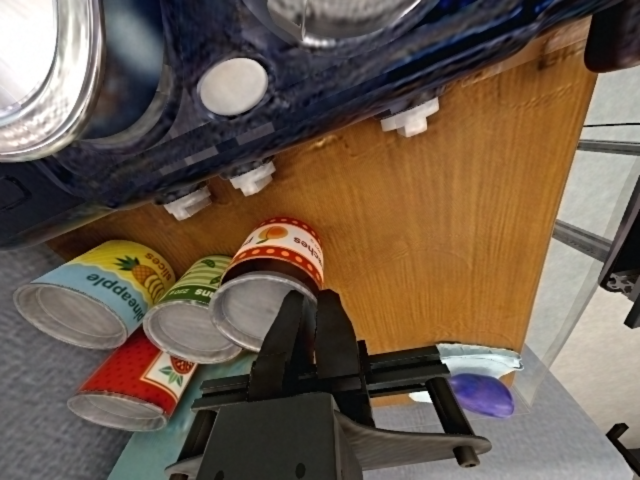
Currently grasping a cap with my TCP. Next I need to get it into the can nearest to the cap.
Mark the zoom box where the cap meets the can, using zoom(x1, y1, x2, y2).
zoom(190, 210, 390, 410)
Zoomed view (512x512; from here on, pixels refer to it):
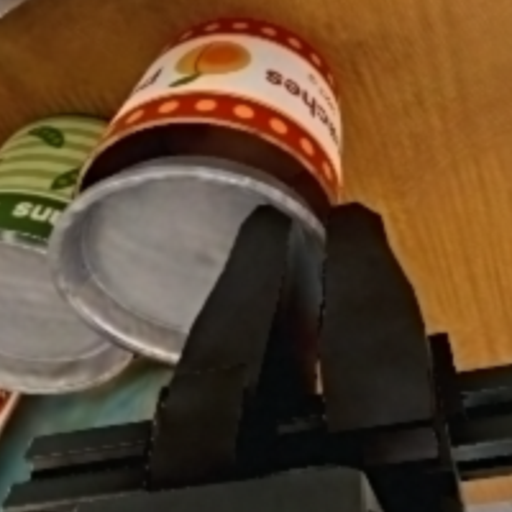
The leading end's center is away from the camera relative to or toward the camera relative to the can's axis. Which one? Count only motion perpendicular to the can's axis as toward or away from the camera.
away
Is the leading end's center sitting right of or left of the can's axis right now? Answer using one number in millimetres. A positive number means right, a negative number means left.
+1.5
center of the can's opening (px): (208, 226)
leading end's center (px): (206, 252)
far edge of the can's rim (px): (185, 303)
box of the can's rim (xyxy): [79, 121, 335, 307]
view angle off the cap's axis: 50 degrees
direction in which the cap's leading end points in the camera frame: [0.01, -0.49, 0.87]
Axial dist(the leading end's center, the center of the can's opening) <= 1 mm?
no
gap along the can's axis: 4.8 mm
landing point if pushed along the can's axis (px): (211, 237)
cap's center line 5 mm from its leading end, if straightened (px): (201, 269)
